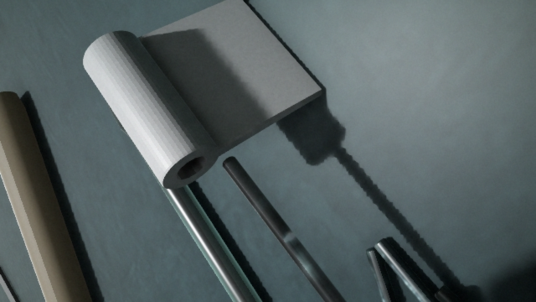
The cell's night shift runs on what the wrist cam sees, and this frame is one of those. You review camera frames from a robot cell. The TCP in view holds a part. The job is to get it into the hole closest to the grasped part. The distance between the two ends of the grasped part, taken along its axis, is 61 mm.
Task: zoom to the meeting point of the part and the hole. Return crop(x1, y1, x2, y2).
crop(130, 80, 310, 260)
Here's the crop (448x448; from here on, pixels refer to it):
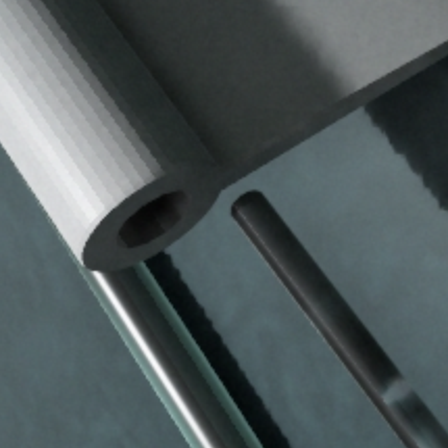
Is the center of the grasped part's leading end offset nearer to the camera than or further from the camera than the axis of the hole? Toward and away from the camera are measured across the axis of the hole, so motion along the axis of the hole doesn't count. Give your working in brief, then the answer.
Leading end at (243, 200), hole at (154, 219)
Gap along the axis ≈ 3.3 mm
Pushed straight in, it lands at (227, 178)
Its miss has a component of 8.5 px further from the camera
Scale that way ≈ 3.5 px/mm
Offset = 8.5 / 3.5 = 2.4 mm
Final answer: further
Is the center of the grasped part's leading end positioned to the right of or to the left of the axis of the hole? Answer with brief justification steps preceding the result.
Leading end at (243, 200), hole at (154, 219)
Gap along the axis ≈ 3.3 mm
Pushed straight in, it lands at (227, 178)
Its miss has a component of 83.2 px to the right
Scale that way ≈ 9.1 px/mm
Offset = 83.2 / 9.1 = 9.1 mm
Final answer: right
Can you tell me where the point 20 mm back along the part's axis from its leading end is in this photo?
(350, 340)
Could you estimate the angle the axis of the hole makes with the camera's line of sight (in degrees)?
67
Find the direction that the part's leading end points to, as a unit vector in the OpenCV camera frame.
[-0.59, -0.73, 0.33]
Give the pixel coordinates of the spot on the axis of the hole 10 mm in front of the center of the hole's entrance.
(204, 290)
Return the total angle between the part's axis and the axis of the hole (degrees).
1
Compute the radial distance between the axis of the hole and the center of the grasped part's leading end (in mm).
9.5
